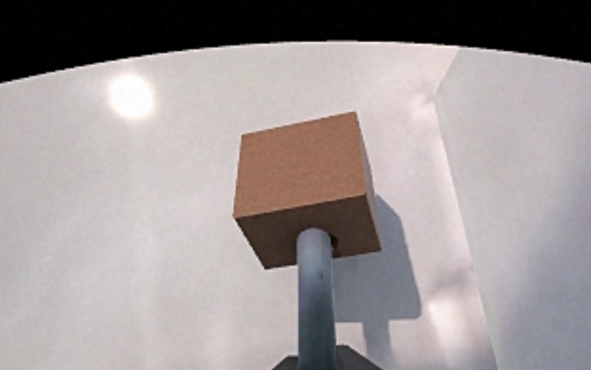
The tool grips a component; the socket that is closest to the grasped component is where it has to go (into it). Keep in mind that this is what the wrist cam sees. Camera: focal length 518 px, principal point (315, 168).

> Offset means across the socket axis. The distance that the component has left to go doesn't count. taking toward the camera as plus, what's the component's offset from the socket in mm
+5.2 mm

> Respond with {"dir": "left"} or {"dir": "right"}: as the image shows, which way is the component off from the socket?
{"dir": "left"}

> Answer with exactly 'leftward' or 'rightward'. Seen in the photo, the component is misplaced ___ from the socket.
leftward

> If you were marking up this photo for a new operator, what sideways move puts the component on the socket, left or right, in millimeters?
Right, 1.9 mm
